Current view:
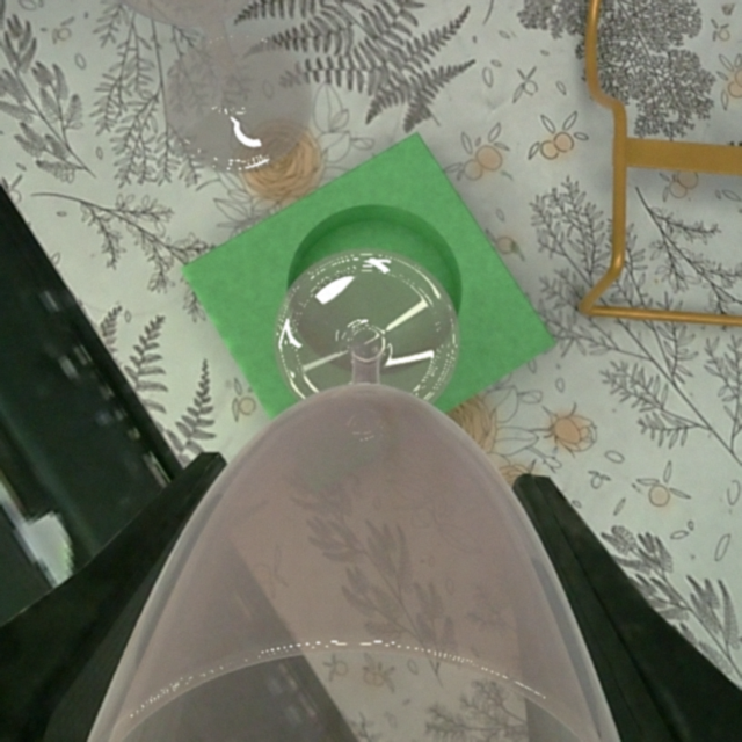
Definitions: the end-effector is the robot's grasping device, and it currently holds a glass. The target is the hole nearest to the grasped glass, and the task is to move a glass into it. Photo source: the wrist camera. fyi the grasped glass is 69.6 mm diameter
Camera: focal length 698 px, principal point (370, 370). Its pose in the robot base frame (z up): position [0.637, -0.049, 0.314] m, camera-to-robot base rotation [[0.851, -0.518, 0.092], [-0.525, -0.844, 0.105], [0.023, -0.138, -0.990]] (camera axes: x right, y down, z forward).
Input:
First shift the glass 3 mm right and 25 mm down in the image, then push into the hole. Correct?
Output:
No. That move goes the wrong way. Tilt the glass's top 24° up in the image, pivoting on its bottom. Shift the glass 3 mm right and 25 mm up in the image. Then push it straight in.
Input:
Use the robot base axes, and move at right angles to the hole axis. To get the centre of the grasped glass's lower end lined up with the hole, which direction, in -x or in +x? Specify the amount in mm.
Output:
+x, 16 mm
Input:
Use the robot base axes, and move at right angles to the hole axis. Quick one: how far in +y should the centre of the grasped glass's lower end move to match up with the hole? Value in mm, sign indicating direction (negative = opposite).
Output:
19
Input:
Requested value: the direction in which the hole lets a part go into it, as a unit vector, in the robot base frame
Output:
[0.00, 0.00, -1.00]
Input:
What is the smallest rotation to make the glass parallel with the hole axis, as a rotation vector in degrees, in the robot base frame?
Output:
[-19, 13, 0]
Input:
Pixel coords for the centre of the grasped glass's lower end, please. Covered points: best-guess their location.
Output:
(366, 341)
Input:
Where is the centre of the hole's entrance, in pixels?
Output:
(374, 288)
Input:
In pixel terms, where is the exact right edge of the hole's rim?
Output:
(462, 288)
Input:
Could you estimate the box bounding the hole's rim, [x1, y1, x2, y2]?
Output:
[286, 204, 461, 375]
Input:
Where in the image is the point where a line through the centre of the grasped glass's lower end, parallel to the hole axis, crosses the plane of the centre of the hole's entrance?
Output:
(366, 348)
